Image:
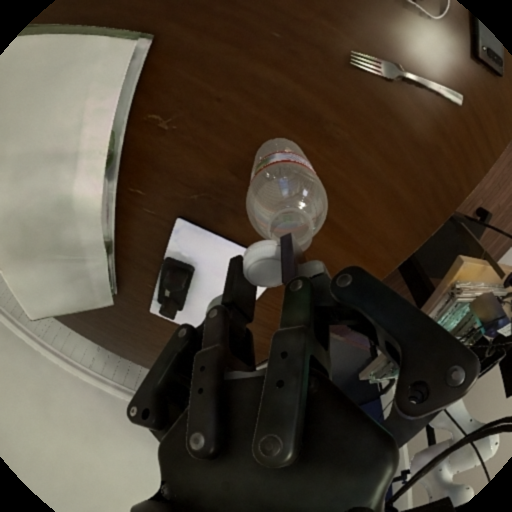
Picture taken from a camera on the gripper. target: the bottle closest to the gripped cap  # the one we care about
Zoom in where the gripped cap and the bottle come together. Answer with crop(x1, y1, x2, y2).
crop(200, 190, 340, 330)
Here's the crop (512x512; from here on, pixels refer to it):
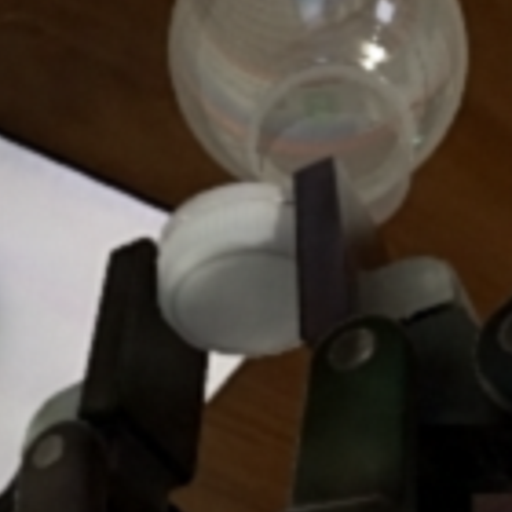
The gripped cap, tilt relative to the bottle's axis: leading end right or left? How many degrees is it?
3° left
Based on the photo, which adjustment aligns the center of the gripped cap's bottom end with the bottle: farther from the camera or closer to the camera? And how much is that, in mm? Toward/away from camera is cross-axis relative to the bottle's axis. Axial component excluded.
8 mm closer
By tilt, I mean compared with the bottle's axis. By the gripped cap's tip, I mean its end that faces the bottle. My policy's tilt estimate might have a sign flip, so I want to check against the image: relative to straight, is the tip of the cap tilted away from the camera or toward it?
The tip is tilted toward the camera.
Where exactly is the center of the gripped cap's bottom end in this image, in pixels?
(247, 249)
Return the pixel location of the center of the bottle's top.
(336, 177)
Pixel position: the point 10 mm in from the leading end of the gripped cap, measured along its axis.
(250, 296)
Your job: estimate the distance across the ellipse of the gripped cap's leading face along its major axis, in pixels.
179
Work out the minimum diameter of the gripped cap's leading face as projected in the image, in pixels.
126
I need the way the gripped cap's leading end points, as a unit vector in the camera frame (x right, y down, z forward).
[-0.01, -0.71, 0.71]
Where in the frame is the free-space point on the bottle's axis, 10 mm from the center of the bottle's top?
(341, 214)
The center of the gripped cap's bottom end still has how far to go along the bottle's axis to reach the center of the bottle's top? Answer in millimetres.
8 mm
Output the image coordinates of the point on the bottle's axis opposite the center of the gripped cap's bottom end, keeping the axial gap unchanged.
(340, 206)
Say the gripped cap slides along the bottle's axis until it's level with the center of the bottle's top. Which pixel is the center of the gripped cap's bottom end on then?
(247, 219)
